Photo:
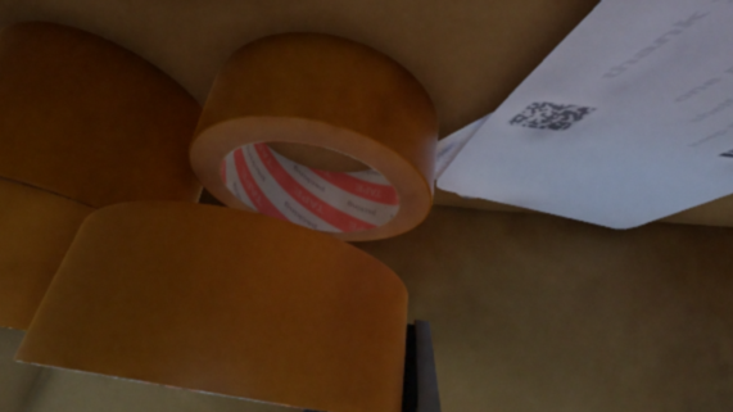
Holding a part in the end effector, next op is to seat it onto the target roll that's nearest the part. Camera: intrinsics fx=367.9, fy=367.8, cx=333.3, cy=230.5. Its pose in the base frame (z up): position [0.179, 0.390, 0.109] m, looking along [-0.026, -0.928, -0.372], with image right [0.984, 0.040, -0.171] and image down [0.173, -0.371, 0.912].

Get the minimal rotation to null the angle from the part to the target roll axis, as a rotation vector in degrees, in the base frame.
[4, -1, 0]
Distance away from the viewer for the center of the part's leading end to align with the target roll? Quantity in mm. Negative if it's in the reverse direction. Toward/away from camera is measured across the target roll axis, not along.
+16.1
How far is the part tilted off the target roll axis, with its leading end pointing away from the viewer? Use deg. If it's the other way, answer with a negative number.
+5
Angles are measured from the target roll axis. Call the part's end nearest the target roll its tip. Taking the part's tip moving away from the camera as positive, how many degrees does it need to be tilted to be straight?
-5°
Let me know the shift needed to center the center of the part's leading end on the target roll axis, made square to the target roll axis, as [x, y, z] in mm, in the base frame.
[10.1, -18.0, 0.0]
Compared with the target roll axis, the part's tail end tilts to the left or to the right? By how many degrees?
1 deg right
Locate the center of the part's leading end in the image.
[253, 281]
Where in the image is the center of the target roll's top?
[309, 196]
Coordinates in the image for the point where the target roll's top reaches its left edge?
[188, 165]
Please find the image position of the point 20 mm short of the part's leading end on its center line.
[237, 341]
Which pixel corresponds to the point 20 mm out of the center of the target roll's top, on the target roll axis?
[300, 239]
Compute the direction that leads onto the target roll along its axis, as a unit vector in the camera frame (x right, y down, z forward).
[0.17, -0.91, 0.37]
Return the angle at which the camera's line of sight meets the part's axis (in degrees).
74
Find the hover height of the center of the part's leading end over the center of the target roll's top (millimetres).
43.8
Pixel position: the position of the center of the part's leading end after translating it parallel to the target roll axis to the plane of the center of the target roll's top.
[282, 169]
